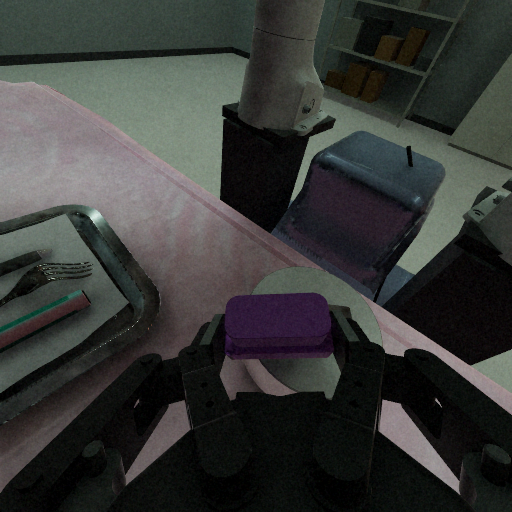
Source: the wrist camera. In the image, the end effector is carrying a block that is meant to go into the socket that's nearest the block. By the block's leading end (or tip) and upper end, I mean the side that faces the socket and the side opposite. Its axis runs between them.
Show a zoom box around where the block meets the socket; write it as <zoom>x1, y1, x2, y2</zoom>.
<zoom>110, 190, 400, 480</zoom>
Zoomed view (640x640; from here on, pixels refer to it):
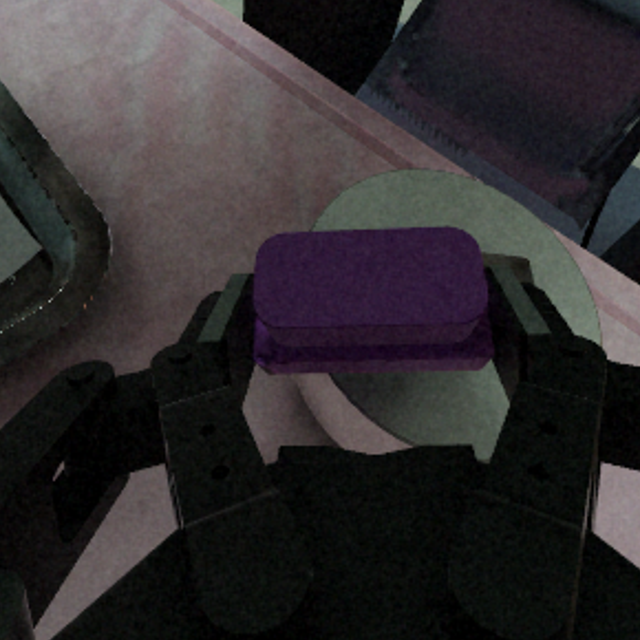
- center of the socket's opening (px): (450, 288)
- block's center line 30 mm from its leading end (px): (368, 285)
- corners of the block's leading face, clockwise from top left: (269, 270), (468, 263), (485, 370), (263, 374)
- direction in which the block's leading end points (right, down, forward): [0.09, 0.53, 0.84]
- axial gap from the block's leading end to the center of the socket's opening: 16 mm
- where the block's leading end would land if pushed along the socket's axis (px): (359, 337)
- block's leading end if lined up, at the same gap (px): (466, 265)
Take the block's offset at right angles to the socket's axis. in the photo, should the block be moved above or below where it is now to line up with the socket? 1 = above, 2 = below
1
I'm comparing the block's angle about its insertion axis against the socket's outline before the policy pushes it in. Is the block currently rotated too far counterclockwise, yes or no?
Yes.
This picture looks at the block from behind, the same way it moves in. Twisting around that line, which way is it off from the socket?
Counterclockwise.
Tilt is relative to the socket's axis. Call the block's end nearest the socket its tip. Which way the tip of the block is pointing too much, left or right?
It points too much to the right.
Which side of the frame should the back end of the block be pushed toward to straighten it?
Right
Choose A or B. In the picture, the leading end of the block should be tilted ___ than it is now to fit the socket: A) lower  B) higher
A
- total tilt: 16 deg
